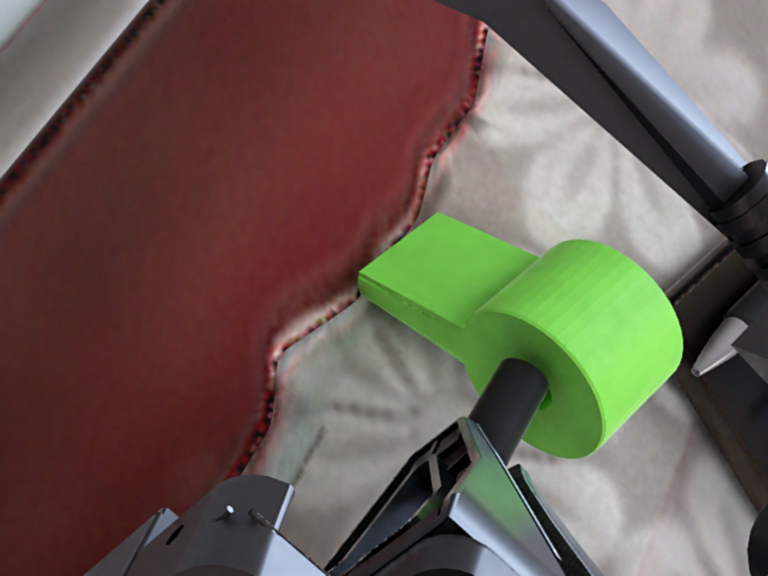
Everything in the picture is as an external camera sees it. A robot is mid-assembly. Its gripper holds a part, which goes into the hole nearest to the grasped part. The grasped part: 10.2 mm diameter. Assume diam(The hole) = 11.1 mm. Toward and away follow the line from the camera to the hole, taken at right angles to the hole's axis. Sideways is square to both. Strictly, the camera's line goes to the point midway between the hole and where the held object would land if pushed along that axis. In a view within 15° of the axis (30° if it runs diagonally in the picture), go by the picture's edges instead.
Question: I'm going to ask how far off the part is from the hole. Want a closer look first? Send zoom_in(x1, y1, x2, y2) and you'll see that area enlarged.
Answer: zoom_in(450, 280, 620, 450)
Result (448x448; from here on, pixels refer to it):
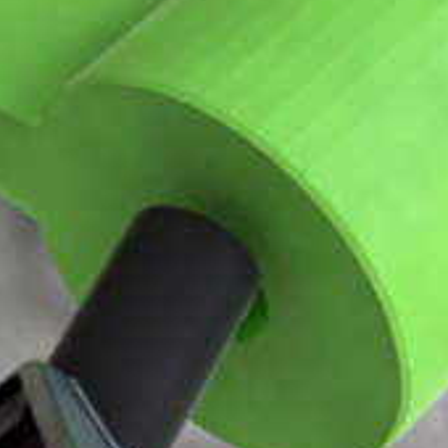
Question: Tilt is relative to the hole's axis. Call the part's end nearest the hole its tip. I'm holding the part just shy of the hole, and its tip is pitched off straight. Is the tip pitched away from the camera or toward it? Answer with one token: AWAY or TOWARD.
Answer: AWAY
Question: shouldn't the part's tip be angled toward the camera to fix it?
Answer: yes
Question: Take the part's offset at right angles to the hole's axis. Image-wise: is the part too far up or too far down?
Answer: Too far up
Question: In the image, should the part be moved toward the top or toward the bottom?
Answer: Bottom
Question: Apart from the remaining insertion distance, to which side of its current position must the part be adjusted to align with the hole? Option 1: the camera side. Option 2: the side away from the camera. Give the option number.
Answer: 2
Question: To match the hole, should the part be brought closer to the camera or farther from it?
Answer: Farther
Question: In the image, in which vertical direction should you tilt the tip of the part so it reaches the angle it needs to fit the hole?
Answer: Down
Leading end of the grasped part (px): [193, 256]
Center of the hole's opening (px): [207, 280]
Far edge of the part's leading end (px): [163, 284]
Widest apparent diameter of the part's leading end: 147 px
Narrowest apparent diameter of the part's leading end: 81 px
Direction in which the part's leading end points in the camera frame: [0.47, -0.68, 0.56]
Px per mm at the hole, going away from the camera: 7.3
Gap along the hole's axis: 2.8 mm
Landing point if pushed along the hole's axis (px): [217, 234]
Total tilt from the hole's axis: 15°
